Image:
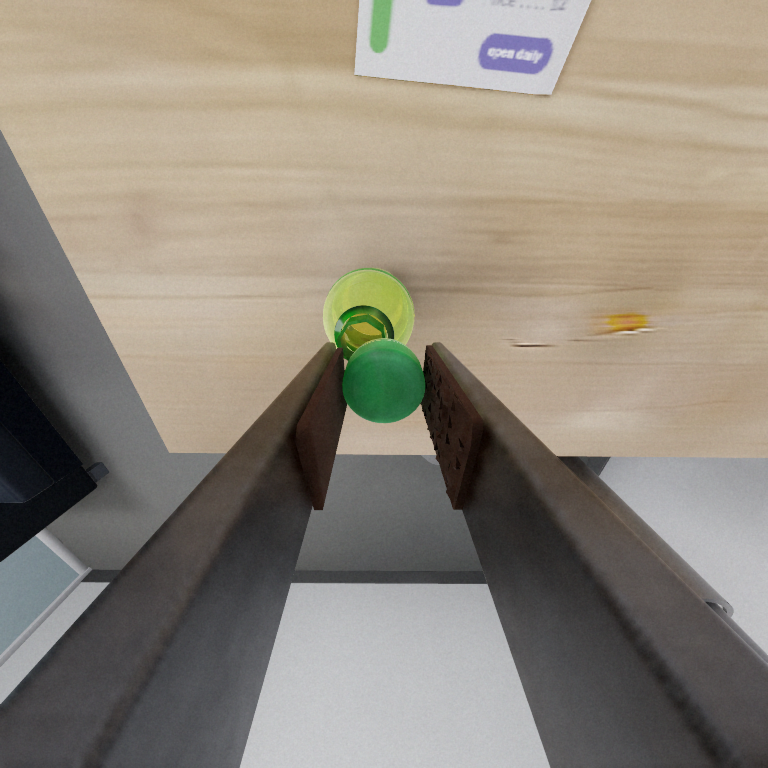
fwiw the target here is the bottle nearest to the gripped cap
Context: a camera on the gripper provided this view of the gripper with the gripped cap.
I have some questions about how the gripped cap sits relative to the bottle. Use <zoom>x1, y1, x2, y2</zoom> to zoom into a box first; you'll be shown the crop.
<zoom>330, 300, 480, 450</zoom>
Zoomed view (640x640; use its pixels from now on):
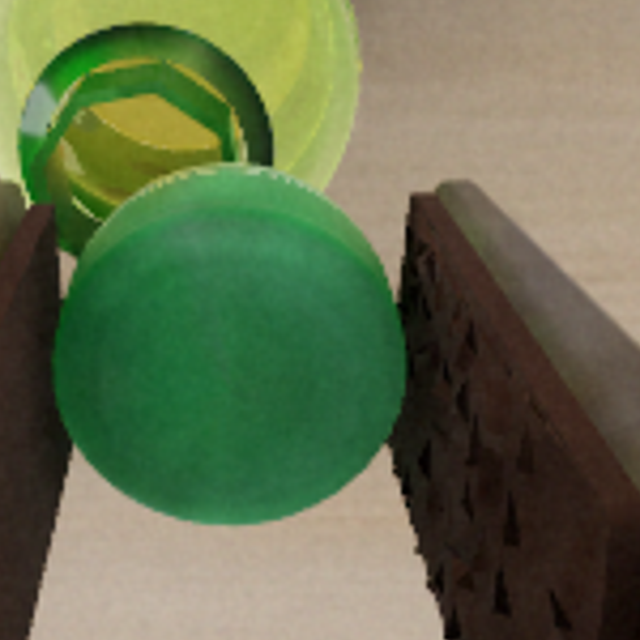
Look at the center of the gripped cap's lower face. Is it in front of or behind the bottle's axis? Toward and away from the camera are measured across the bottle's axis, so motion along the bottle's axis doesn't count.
Behind
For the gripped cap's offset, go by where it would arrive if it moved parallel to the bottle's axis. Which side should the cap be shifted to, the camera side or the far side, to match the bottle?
The camera side, 3.4 mm.
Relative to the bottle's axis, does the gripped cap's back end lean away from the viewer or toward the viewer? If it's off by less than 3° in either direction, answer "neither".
neither
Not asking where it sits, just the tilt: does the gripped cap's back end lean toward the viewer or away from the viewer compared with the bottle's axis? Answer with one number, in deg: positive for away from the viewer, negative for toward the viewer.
-1
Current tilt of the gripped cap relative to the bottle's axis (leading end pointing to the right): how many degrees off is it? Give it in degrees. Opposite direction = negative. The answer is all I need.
0
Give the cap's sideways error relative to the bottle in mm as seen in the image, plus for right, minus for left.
+10.9 mm
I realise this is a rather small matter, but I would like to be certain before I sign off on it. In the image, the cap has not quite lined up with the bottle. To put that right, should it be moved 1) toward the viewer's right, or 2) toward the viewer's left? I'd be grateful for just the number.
2
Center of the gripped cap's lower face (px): (228, 313)
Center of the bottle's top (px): (138, 188)
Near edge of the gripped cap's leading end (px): (251, 163)
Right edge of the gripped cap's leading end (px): (379, 332)
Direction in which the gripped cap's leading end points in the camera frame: [-0.01, -0.44, 0.90]
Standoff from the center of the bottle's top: 23.6 mm
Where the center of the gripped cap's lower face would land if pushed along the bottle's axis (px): (228, 229)
